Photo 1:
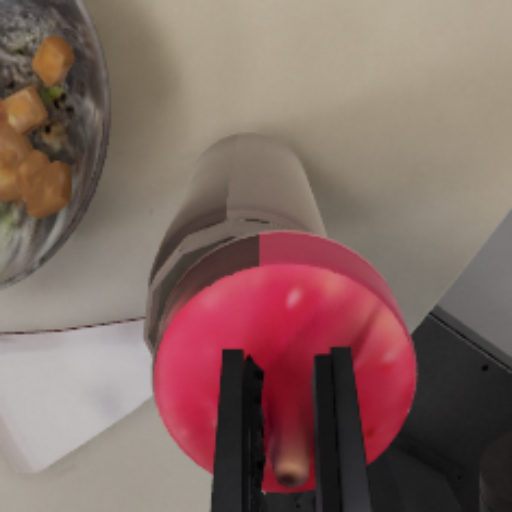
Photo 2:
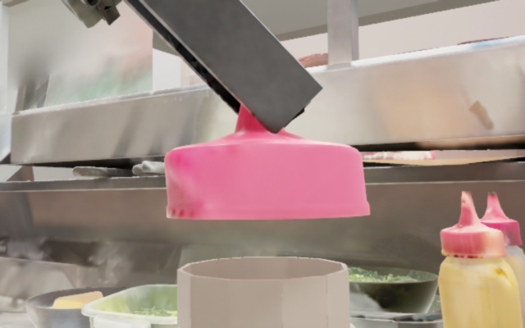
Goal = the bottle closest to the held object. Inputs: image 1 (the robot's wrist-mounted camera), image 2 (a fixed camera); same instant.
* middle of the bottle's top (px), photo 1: (243, 329)
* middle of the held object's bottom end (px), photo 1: (282, 349)
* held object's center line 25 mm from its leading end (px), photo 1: (284, 393)
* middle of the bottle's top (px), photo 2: (263, 266)
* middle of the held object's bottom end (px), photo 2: (268, 215)
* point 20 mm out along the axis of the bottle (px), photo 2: (262, 204)
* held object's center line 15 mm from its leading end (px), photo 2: (267, 166)
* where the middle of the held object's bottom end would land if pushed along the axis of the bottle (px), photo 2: (268, 270)
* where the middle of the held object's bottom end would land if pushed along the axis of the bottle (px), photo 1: (280, 325)

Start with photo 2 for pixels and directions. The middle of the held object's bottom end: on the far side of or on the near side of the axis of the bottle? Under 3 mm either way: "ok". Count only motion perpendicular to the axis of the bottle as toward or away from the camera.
near side

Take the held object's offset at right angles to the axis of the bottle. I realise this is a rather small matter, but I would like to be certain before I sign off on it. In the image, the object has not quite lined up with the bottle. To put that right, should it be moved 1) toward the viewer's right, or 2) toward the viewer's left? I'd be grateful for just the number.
2

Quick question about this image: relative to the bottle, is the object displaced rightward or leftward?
It's displaced rightward.
